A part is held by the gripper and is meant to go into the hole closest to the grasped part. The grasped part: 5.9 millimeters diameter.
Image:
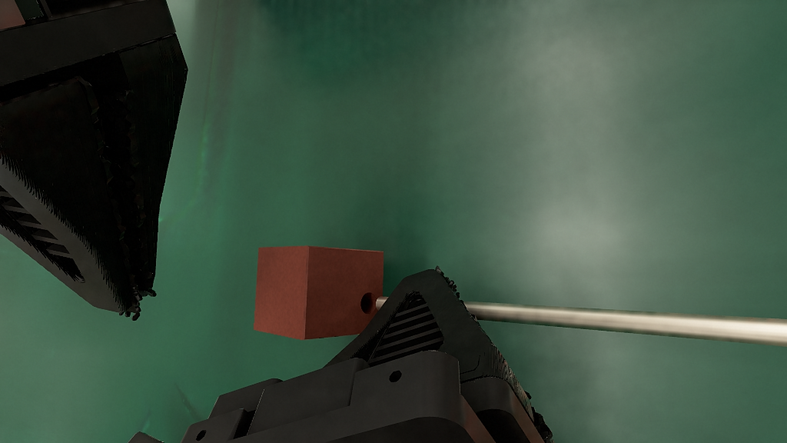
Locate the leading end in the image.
[379, 303]

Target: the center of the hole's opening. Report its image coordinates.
[368, 303]

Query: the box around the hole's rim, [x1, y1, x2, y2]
[360, 292, 376, 314]

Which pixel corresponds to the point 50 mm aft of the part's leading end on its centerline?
[486, 311]

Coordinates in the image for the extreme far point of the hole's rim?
[376, 303]

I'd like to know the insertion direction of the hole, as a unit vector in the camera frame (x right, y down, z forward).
[-0.72, 0.06, 0.69]

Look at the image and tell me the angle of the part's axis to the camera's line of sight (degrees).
45.4°

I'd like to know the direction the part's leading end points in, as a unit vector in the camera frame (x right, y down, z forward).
[-0.73, 0.07, 0.68]

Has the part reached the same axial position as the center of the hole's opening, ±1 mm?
no

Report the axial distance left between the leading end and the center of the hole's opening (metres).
0.0048 m

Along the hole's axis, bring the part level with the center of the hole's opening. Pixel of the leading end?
[371, 303]

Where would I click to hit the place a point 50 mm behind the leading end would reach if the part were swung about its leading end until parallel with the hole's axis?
[484, 313]

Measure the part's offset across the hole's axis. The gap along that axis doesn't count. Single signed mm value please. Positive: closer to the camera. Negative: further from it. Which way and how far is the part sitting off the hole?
-1.7

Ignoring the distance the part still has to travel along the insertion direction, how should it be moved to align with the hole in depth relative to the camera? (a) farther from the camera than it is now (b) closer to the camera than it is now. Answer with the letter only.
b

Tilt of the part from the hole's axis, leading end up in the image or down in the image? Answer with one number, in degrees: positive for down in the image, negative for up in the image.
+1.0

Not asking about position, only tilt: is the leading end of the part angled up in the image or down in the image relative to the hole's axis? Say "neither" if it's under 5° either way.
neither

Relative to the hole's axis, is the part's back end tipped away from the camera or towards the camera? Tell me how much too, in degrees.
away, 1.0°

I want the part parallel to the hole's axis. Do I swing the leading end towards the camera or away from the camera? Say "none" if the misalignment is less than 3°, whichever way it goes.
none

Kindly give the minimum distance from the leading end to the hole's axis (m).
0.0017 m
